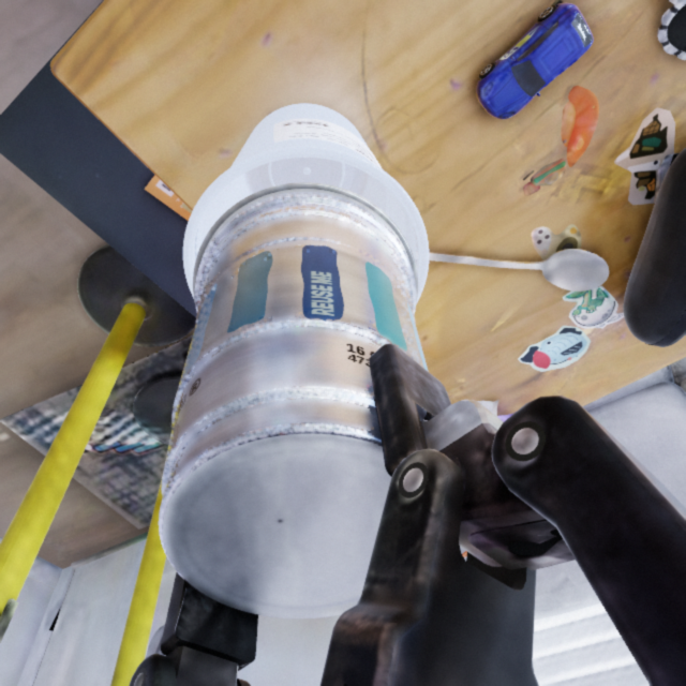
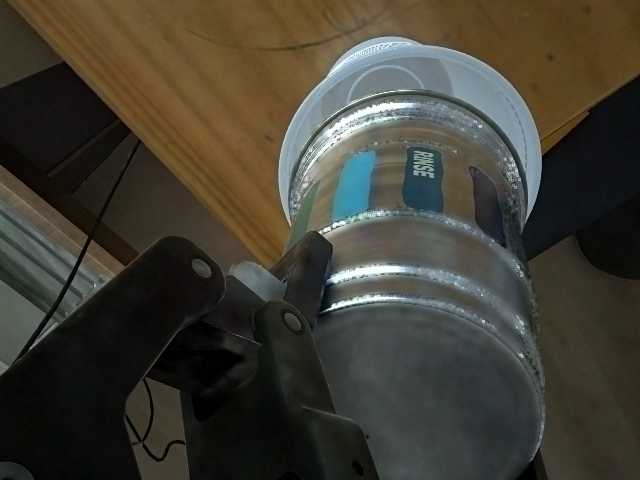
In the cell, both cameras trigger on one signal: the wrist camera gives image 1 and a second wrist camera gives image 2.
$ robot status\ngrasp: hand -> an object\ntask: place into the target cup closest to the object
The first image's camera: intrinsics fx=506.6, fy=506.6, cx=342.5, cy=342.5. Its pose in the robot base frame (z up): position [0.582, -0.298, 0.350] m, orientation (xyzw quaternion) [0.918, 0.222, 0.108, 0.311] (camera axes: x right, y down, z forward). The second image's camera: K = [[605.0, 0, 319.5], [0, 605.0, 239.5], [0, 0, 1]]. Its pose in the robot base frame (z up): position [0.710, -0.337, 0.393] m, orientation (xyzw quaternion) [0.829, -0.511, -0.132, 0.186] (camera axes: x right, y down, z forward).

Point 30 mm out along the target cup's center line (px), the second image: [416, 208]
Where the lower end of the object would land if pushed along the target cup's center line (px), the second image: [398, 182]
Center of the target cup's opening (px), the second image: [408, 181]
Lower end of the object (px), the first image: [307, 294]
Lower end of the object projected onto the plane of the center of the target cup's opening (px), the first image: [306, 263]
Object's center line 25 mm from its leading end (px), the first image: [307, 323]
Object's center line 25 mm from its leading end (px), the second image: [403, 233]
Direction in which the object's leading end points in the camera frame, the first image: [-0.06, -0.53, 0.85]
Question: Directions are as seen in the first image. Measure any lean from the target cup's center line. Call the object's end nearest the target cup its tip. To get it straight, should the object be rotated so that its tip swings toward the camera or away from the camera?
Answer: Toward the camera
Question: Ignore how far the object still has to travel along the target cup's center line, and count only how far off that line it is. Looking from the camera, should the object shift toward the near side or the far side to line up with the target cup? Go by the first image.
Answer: Far side
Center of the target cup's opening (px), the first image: [308, 271]
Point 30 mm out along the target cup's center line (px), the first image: [308, 307]
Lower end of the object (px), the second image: [404, 206]
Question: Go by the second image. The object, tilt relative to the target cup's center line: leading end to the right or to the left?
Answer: Right
